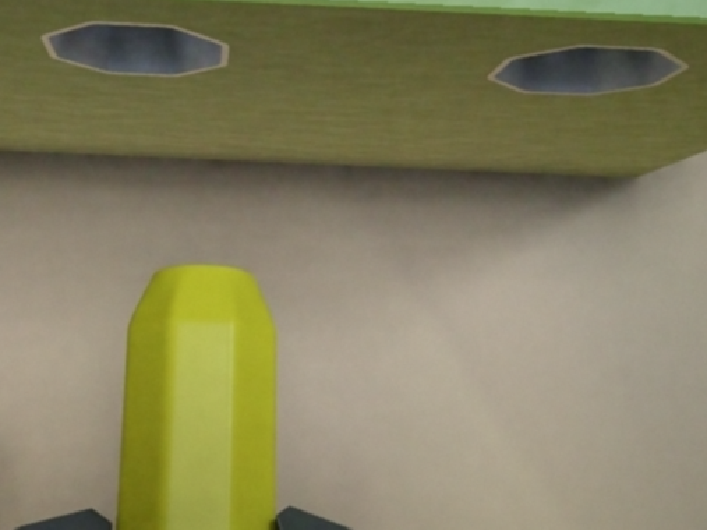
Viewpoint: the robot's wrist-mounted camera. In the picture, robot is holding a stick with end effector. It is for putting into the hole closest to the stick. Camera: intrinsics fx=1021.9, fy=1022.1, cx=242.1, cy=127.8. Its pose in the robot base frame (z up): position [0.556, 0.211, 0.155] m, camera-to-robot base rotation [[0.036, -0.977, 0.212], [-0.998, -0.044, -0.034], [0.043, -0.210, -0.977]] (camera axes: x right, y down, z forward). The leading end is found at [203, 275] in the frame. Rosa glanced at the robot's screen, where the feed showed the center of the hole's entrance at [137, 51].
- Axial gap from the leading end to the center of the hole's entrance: 28 mm
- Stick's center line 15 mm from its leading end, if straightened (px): [198, 403]
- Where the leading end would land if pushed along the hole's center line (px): [213, 52]

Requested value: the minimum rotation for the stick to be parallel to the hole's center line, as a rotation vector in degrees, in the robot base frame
[0, -10, -1]

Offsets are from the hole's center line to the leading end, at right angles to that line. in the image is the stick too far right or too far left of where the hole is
too far right

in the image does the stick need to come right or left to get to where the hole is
left

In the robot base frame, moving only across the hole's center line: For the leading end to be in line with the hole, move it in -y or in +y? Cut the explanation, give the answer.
+y

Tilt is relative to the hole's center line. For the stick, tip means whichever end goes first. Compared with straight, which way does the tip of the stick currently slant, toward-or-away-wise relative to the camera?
Away from the camera

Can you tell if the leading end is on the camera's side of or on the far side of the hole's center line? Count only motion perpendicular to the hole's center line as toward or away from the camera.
Camera's side

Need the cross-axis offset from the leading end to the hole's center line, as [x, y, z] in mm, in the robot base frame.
[0.0, 9.8, -1.0]
